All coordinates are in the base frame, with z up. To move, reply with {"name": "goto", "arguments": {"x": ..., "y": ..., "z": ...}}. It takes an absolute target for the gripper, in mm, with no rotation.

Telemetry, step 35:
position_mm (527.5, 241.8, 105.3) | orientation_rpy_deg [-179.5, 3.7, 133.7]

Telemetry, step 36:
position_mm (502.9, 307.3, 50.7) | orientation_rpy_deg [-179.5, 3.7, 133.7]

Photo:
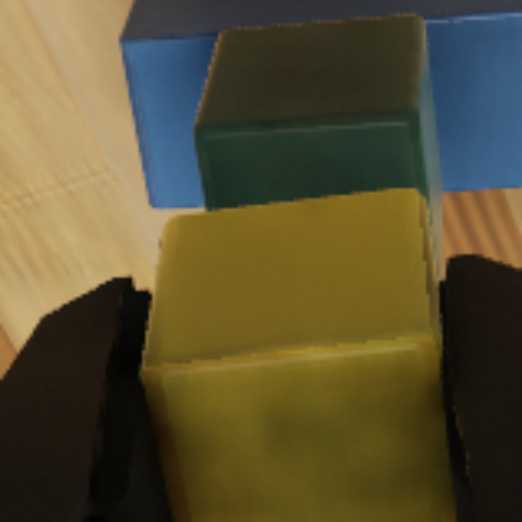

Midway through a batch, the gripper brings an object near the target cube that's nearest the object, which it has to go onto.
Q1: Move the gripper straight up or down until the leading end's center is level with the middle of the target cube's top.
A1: {"name": "goto", "arguments": {"x": 502.9, "y": 307.3, "z": 27.0}}
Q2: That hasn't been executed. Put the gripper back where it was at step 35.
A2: {"name": "goto", "arguments": {"x": 527.5, "y": 241.8, "z": 105.3}}
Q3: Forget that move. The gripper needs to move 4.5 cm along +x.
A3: {"name": "goto", "arguments": {"x": 547.9, "y": 307.3, "z": 50.7}}
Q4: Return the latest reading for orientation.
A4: [-179.5, 3.7, 133.7]
